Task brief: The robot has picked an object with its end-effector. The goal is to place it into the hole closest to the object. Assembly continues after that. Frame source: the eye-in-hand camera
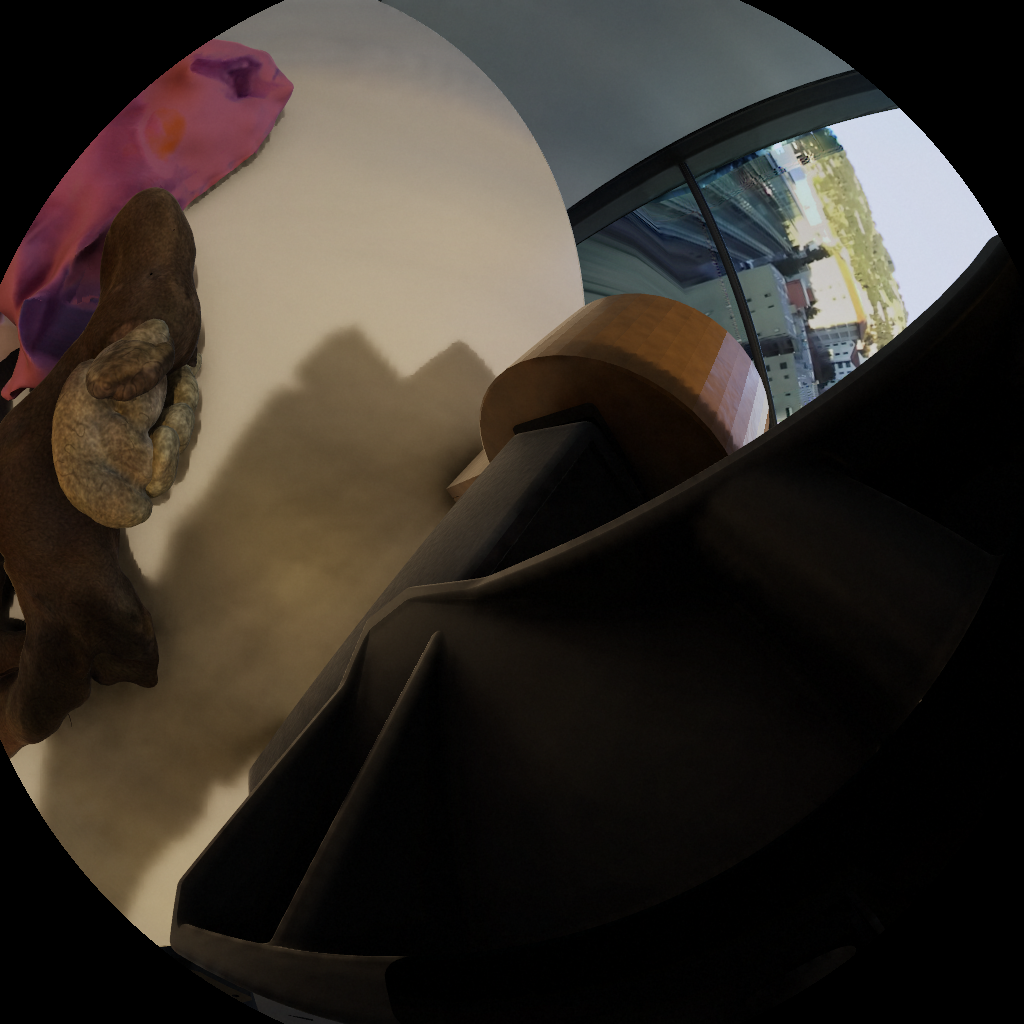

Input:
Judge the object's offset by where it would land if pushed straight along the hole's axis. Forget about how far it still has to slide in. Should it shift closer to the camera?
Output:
No

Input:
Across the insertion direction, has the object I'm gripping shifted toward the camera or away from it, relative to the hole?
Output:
It has shifted toward the camera.

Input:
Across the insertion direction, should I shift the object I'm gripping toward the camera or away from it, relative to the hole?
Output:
I should shift it away from the camera.

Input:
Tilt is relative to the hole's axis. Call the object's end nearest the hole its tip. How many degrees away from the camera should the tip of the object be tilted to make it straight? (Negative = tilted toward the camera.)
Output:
5.8°

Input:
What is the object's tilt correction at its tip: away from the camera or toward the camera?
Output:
The tip needs 5.8° away from the camera.
